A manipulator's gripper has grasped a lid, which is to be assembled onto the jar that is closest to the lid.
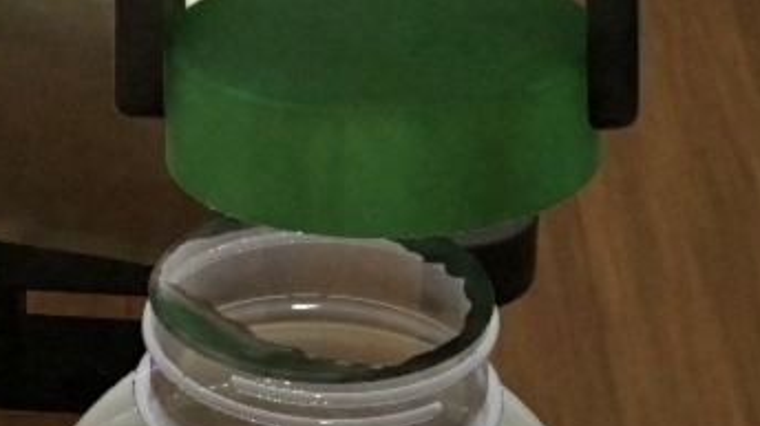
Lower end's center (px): (383, 152)
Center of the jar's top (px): (320, 286)
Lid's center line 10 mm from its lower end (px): (382, 85)
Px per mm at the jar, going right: 7.2
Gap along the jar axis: 19 mm
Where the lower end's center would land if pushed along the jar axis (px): (378, 269)
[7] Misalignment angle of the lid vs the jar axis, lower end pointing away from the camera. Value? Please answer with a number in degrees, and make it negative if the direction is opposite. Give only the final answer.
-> -6.5
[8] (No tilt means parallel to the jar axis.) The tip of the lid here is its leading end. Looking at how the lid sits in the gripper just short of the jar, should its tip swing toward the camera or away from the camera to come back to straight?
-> Its tip should swing 6.5° away from the camera.
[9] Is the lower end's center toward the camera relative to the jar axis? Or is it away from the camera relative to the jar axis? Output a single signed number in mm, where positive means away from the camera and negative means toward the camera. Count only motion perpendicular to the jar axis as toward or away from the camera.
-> 5
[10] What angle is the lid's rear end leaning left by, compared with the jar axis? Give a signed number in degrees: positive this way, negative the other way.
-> 2.9
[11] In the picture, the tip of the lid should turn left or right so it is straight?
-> left
